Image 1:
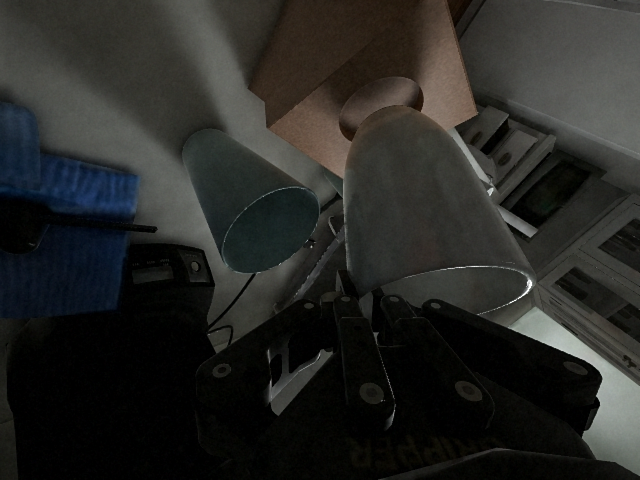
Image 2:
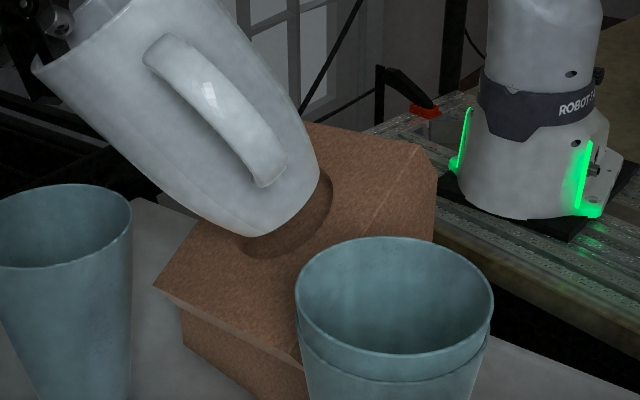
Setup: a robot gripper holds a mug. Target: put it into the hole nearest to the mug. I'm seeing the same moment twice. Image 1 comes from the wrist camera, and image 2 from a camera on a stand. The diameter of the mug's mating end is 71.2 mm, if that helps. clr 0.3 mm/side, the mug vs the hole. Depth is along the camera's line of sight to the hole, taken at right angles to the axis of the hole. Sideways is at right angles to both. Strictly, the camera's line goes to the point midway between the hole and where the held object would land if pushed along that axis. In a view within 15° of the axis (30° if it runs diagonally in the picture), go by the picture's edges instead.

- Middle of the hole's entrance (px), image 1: [380, 115]
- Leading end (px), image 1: [388, 139]
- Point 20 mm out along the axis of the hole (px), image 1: [385, 134]
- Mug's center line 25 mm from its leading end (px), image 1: [394, 158]
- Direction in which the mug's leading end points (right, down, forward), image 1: [-0.04, -0.84, 0.53]
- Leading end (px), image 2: [278, 198]
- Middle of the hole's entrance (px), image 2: [281, 209]
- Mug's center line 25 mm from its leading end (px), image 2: [252, 169]
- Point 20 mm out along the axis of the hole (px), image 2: [264, 190]
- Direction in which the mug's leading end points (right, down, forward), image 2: [0.57, 0.66, 0.50]
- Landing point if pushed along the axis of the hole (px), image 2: [292, 214]
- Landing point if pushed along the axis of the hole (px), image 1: [384, 123]
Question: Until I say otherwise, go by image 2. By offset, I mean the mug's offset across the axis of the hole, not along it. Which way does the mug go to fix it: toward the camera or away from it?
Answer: Away from the camera, 10.6 mm.
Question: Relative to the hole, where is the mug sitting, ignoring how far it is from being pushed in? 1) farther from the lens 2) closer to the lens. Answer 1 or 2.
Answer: 2
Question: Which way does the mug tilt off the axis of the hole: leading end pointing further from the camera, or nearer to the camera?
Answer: Nearer
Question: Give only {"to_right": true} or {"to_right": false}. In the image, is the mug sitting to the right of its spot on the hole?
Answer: {"to_right": true}
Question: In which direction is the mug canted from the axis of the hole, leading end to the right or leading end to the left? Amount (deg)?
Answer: Right, 1.0 degrees
